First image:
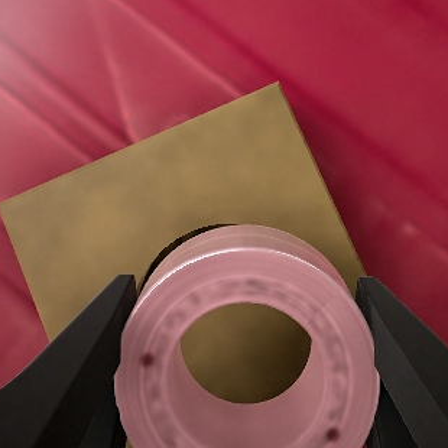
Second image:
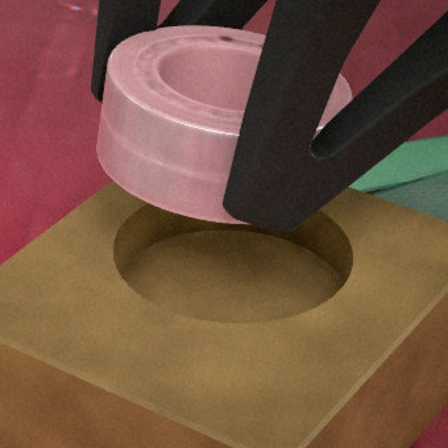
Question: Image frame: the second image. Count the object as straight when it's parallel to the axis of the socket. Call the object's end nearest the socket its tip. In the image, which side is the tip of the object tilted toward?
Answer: Left
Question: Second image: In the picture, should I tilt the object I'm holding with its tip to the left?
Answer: No
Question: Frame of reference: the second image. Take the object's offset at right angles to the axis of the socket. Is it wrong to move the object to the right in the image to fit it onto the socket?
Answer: No
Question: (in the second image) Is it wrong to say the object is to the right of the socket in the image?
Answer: Yes
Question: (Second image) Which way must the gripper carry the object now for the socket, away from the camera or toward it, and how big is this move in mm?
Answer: Toward the camera, 1.2 mm.
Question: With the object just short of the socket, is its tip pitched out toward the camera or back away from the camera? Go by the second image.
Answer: Out toward the camera
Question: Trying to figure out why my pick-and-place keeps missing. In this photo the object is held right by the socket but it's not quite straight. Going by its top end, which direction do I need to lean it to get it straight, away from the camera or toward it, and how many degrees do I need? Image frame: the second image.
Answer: Toward the camera, 4°
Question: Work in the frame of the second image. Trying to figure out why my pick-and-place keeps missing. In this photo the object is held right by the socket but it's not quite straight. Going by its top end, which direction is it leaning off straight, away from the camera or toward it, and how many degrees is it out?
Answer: Away from the camera, 4°
